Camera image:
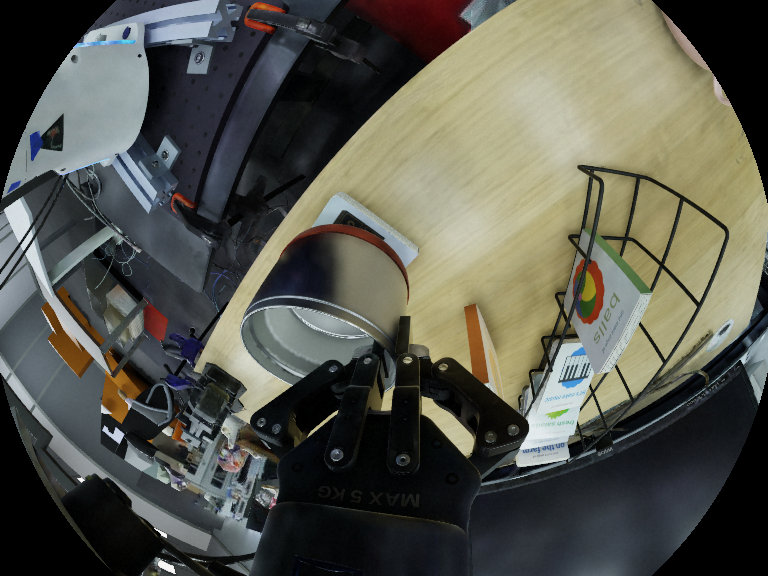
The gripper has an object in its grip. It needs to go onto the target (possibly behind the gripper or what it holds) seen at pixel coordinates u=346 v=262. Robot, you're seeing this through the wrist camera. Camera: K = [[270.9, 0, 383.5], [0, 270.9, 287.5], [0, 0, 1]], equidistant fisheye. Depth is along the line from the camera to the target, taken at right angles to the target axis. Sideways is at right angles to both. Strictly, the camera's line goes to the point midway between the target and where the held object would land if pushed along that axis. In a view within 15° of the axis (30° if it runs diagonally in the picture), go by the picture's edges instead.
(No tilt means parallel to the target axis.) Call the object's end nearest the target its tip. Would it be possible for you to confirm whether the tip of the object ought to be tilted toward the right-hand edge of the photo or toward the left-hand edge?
It ought to be tilted toward the right-hand edge.
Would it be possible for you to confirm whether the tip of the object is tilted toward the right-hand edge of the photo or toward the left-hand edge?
It is tilted toward the left-hand edge.
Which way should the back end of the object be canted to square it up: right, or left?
It should be canted left.
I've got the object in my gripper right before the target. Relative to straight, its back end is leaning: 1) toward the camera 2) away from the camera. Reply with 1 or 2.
2
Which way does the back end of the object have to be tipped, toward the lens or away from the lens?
Toward the lens
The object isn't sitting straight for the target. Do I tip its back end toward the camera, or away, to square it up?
Toward
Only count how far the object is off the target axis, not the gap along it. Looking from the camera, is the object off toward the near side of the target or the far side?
Far side
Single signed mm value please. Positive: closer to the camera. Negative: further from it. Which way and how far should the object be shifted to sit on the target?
4.2
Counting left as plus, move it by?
4.5 mm
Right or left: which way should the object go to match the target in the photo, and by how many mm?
Left, 4.5 mm
